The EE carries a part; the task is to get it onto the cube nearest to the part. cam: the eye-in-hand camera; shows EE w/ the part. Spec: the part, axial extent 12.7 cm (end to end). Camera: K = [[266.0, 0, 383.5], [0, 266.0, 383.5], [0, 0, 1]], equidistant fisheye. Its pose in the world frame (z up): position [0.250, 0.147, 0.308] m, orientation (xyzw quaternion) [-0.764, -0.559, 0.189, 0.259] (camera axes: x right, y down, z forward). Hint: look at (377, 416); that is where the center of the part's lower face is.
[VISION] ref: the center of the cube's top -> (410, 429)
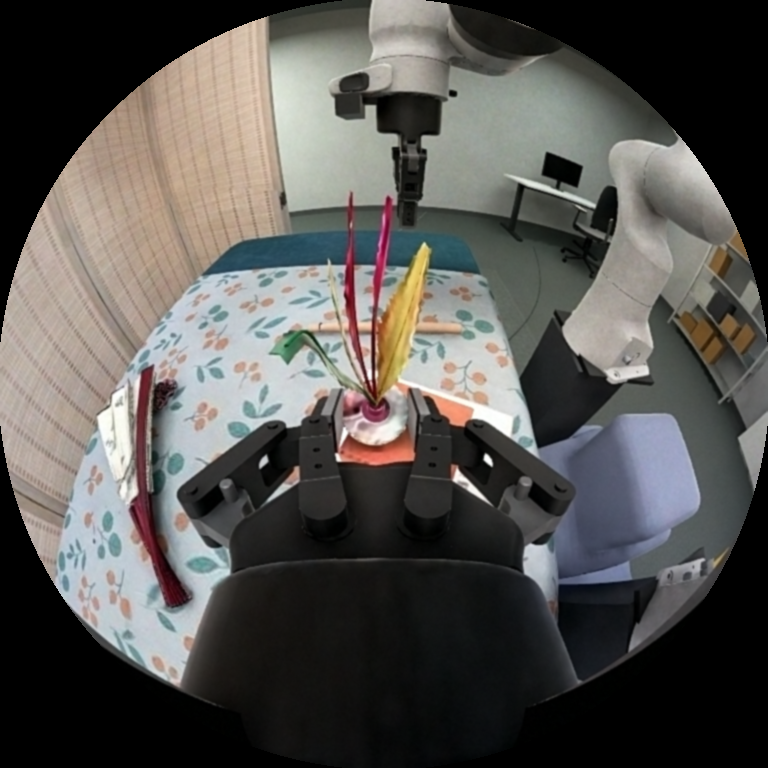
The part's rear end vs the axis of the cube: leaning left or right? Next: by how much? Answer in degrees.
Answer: 1.8 degrees right
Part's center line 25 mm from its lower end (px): (376, 399)
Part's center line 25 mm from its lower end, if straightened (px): (376, 392)
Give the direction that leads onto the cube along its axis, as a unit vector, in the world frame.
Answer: [0.00, 0.00, -1.00]
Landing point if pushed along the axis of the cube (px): (377, 423)
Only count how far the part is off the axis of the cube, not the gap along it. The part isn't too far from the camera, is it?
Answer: Yes, it is.
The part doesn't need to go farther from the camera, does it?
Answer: No, it doesn't.
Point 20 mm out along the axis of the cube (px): (413, 413)
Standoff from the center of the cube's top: 10.2 mm
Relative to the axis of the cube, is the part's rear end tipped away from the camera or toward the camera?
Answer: Toward
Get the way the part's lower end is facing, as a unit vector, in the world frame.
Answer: [-0.17, 0.04, -0.98]
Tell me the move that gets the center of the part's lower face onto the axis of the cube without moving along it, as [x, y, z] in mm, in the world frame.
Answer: [10.6, 19.4, 0.0]
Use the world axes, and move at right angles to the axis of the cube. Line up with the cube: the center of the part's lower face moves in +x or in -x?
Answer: +x
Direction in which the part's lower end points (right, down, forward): [-0.02, 0.46, 0.89]
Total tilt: 10.1 degrees
